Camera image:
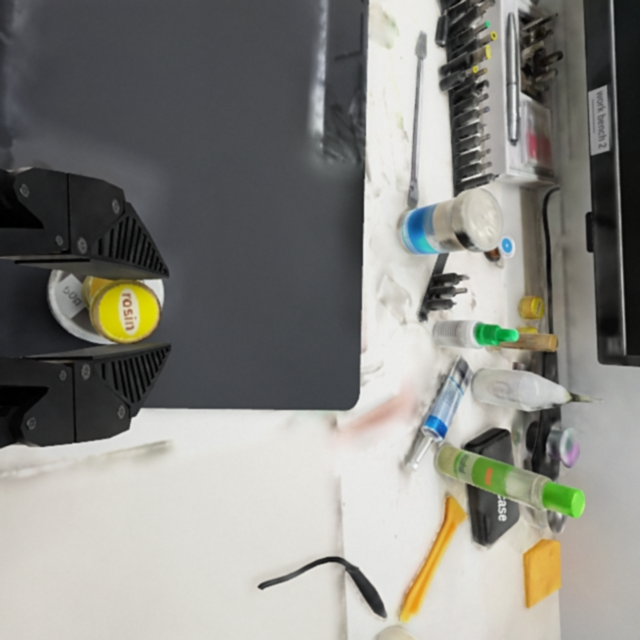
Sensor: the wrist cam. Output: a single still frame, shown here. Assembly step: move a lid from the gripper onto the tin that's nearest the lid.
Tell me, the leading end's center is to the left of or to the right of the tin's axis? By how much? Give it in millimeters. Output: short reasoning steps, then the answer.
Leading end at [124, 311], tin at [116, 291]
Gap along the axis ≈ 27.4 mm
Pushed straight on, it lands at [114, 313]
Its miss has a component of 1.5 px left
Scale that way ≈ 2.08 px/mm
Offset = 1.5 / 2.08 = 0.7 mm
=> 0.7 mm left

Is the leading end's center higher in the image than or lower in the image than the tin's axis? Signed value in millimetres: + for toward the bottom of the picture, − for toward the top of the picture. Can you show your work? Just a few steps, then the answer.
Leading end at [124, 311], tin at [116, 291]
Gap along the axis ≈ 27.4 mm
Pushed straight on, it lands at [114, 313]
Its miss has a component of 21.5 px toward the bottom of the picture
Scale that way ≈ 1.9 px/mm
Offset = 21.5 / 1.9 = 11.3 mm
=> +11.3

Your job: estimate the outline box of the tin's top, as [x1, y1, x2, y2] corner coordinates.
[87, 266, 143, 317]

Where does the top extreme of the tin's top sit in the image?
[116, 266]

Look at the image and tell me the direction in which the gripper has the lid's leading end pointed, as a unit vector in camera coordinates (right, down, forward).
[-0.58, 0.00, 0.81]

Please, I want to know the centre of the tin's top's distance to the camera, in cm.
25.2 cm

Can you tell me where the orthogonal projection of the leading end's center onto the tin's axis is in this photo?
[126, 288]
